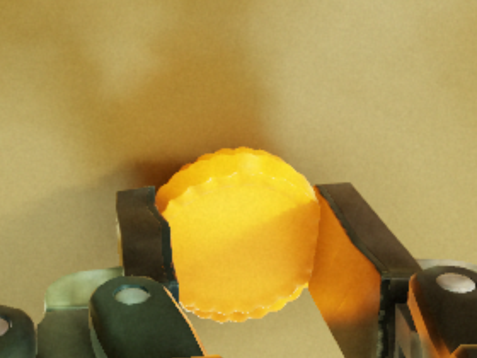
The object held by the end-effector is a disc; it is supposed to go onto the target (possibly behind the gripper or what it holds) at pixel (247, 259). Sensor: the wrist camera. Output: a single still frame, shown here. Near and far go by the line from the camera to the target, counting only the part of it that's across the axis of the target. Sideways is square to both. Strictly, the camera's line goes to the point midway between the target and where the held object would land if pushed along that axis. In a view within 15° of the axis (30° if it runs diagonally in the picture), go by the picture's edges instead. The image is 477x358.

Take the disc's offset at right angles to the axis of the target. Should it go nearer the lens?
No

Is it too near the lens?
Yes

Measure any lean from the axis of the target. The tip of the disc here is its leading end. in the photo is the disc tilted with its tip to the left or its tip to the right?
right
